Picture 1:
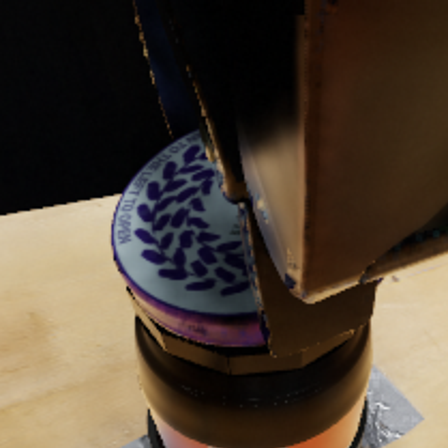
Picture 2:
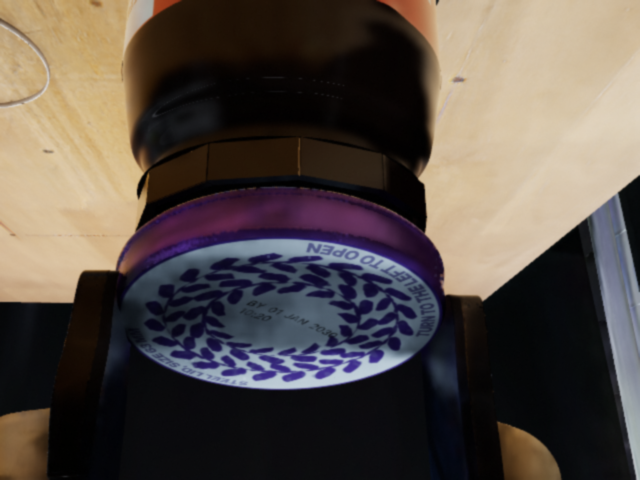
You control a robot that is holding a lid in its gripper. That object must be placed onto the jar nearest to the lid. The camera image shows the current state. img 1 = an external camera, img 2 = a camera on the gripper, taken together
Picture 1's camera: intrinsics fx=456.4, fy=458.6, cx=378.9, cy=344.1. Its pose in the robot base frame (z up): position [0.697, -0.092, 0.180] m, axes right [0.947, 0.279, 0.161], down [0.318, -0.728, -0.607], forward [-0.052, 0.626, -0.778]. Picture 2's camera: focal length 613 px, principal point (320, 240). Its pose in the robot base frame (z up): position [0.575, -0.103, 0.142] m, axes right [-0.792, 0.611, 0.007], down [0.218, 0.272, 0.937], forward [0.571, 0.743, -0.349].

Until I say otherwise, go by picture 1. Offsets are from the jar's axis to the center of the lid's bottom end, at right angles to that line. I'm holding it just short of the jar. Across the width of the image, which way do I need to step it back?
To the left.

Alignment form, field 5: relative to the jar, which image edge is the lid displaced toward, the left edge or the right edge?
Right edge

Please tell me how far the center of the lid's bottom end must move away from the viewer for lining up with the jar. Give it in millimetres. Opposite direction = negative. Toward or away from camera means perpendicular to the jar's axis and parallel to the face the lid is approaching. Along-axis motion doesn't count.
-1

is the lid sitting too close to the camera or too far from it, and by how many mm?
too far from the camera, 1 mm

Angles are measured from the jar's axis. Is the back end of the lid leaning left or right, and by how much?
Left, 14.0°

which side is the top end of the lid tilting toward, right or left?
left

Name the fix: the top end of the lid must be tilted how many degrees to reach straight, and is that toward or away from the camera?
5.4 degrees away from the camera

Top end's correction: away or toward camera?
away

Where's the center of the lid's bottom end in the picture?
(265, 227)

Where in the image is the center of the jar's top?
(256, 261)

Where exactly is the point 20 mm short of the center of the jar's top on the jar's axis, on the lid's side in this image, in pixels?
(251, 193)

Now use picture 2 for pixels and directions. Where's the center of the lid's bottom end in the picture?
(282, 289)

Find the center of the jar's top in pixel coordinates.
(283, 239)

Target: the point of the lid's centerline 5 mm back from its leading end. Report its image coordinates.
(282, 310)

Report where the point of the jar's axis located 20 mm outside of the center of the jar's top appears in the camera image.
(282, 333)

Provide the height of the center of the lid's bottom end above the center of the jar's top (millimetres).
10

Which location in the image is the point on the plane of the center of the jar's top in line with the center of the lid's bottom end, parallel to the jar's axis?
(283, 244)

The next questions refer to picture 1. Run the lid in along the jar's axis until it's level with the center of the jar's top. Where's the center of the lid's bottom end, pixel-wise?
(267, 258)

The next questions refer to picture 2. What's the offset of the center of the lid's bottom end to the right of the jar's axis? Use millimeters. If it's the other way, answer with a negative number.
0

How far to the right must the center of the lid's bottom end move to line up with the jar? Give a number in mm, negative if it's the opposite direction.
0
